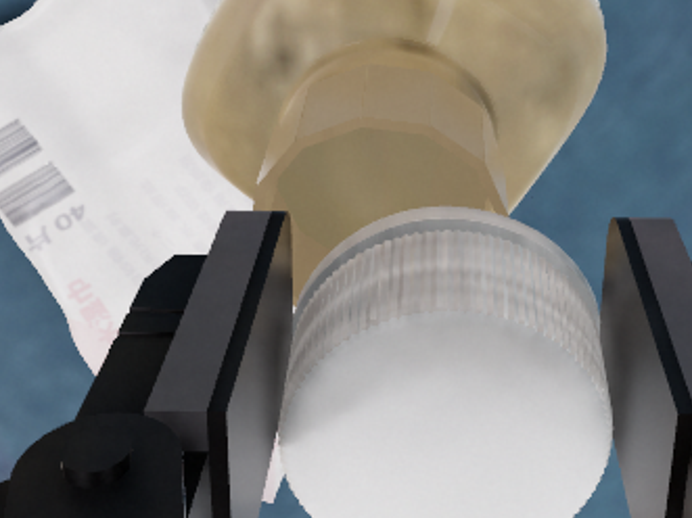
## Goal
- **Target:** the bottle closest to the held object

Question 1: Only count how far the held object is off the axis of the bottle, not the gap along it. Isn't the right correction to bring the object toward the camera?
Yes
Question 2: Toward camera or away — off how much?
10.4 mm away from the camera.
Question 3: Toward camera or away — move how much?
10.4 mm toward the camera.
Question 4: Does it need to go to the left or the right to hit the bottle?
left
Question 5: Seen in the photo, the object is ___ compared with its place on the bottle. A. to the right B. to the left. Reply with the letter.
A
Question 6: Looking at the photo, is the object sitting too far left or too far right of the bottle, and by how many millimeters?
Too far right, 8.9 mm
